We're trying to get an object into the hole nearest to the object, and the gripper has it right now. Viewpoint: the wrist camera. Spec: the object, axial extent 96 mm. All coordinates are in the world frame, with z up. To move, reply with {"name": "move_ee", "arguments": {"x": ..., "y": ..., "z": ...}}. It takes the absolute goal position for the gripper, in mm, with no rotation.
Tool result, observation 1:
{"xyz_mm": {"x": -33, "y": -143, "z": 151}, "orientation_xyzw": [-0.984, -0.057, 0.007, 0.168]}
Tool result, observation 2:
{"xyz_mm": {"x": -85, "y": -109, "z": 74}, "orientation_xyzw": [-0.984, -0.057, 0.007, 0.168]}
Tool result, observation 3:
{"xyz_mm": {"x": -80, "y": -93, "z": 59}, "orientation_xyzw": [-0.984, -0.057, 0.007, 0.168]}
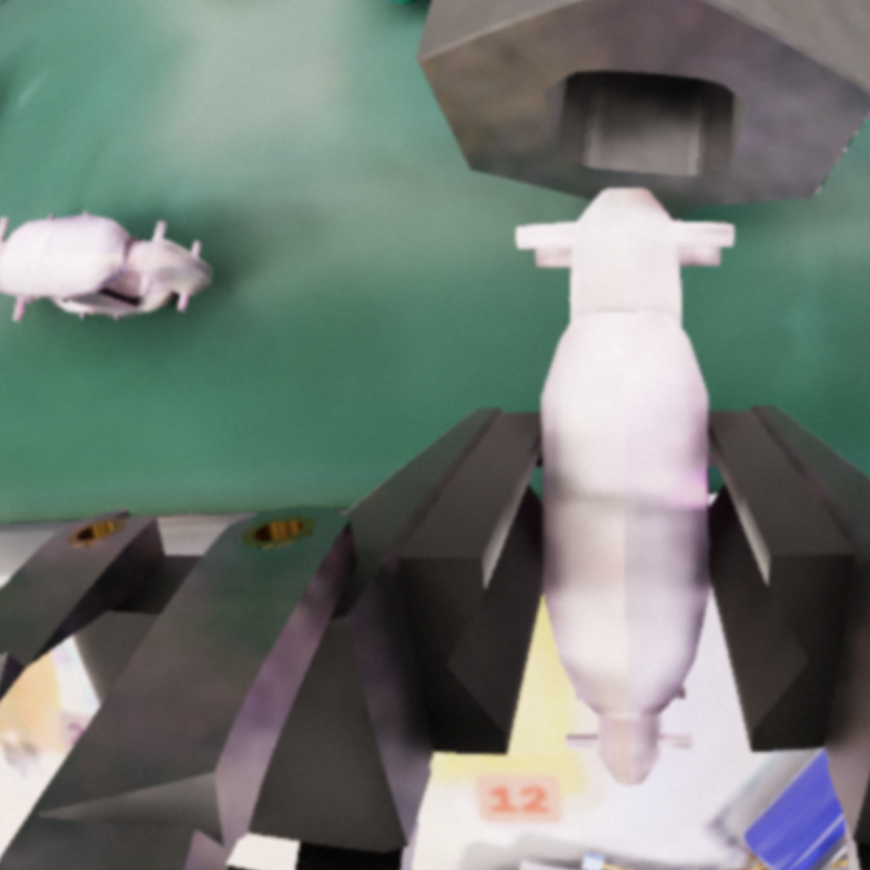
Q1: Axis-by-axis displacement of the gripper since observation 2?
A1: {"x": 5, "y": 16, "z": -15}
